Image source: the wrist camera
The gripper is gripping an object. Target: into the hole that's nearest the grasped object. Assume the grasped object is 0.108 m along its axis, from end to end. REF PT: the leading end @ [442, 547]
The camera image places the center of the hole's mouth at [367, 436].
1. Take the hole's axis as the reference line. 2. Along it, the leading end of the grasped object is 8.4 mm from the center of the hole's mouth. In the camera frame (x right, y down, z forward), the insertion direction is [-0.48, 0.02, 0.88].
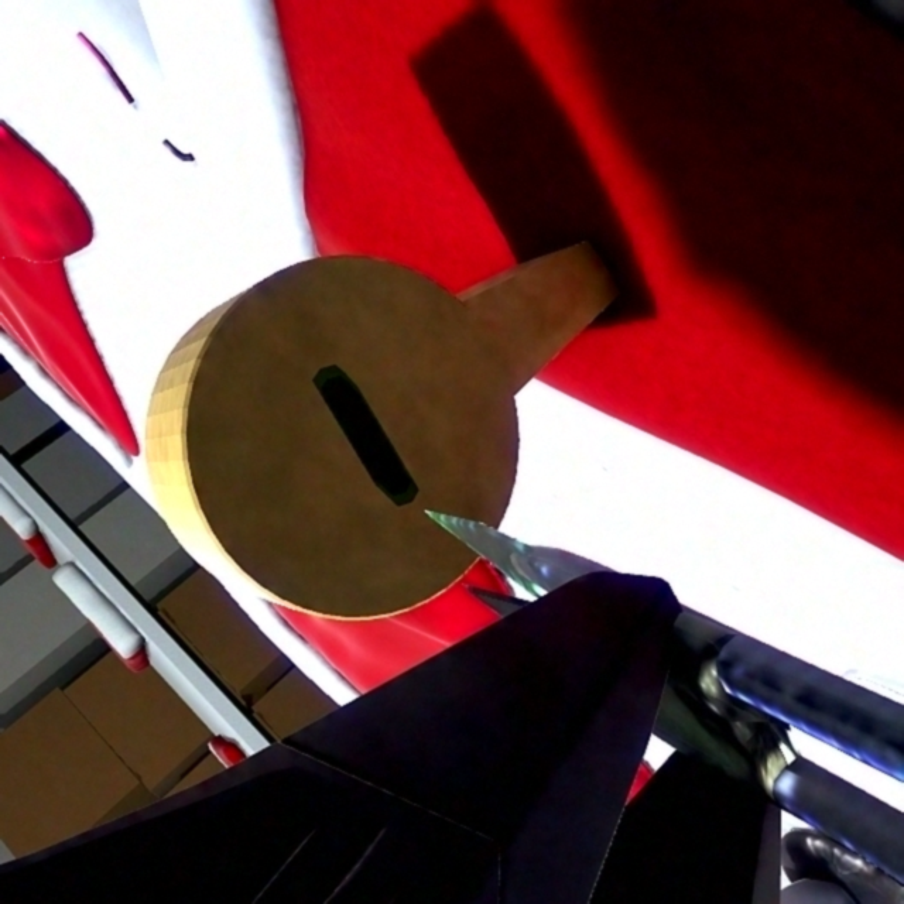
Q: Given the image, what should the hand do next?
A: Tilt the object's tail end 10 deg up in the image and 2 deg away from the camera, pivoting on its leading end. Shift the object 1.7 cm up in the image and 0.9 cm towards the camera. Then slide it straight in.
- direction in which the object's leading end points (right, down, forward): [-0.43, -0.15, 0.89]
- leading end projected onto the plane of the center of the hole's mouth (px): [418, 543]
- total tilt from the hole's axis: 10 deg
